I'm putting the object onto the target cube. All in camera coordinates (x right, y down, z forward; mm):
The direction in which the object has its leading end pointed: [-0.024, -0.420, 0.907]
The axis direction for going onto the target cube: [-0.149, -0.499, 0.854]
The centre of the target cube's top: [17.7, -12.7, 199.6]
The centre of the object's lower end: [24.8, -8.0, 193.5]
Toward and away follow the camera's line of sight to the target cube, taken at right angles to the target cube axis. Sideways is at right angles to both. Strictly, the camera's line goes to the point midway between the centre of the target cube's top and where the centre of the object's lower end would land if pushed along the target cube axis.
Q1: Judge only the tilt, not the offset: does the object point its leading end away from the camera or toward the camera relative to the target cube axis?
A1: away

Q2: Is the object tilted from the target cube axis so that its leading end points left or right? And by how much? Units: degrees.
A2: right, 4°

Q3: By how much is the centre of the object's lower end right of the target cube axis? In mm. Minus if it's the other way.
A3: 4.8

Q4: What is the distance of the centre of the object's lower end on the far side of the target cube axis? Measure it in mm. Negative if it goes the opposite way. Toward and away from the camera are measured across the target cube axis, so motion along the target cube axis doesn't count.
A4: 3.6
